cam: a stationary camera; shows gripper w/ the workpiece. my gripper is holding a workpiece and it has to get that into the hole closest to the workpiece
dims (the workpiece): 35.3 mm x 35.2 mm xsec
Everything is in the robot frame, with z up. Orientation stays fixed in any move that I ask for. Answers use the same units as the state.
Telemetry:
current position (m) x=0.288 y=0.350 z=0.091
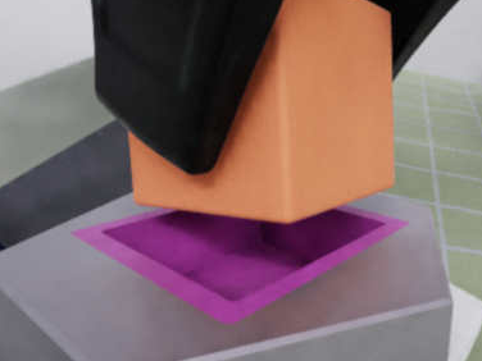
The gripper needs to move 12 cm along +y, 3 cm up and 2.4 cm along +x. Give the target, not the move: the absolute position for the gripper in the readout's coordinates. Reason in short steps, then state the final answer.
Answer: Now at x=0.288 y=0.350 z=0.091
Move by x=0.024 y=0.120 z=0.030
x: 0.288 + 0.024 = 0.312
y: 0.350 + 0.120 = 0.470
z: 0.091 + 0.030 = 0.121
=> x=0.312 y=0.470 z=0.121
